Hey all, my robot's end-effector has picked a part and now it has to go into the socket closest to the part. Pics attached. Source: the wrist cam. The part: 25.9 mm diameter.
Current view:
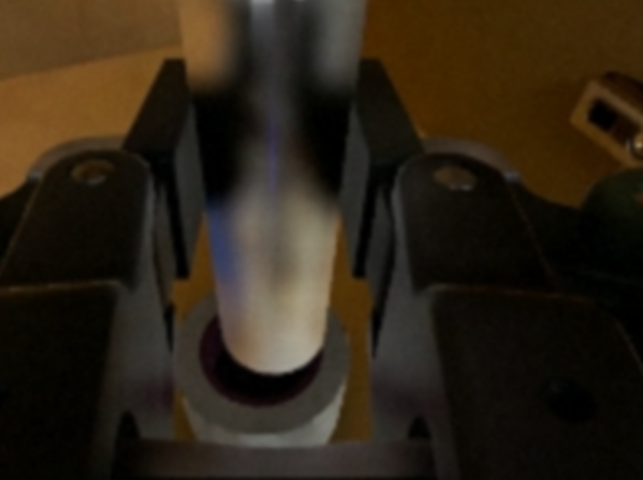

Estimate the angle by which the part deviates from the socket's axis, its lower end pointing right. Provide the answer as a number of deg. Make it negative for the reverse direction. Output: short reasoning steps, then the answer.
Lower end at [273, 331]
50 mm back along its center line: [272, 174]
If it were straight, that would be at [271, 186]
The difference has a component of 2.3 px right
At about 5.54 px/mm, that's 2.3 / 5.54 = 0.4 mm
Its top leans asin(0.4 / 50) = 0° that way
Final answer: 0
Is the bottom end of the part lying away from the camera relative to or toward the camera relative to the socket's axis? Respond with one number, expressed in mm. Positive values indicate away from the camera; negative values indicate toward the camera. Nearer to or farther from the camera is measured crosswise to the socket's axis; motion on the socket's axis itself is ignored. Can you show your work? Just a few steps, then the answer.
Lower end at [273, 331], socket at [260, 347]
Gap along the axis ≈ 15.6 mm
Pushed straight in, it lands at [273, 360]
Its miss has a component of 13.2 px toward the camera
Scale that way ≈ 3.18 px/mm
Offset = 13.2 / 3.18 = 4.2 mm
Final answer: -4.2
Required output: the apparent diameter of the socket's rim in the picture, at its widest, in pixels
106 px
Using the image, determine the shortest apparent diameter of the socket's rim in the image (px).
94 px
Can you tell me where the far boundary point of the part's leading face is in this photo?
[271, 292]
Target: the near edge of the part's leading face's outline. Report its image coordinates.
[275, 376]
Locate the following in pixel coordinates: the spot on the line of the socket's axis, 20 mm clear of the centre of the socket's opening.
[258, 308]
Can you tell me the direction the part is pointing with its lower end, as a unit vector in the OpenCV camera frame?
[0.01, 0.69, 0.73]
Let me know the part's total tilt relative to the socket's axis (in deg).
4 degrees
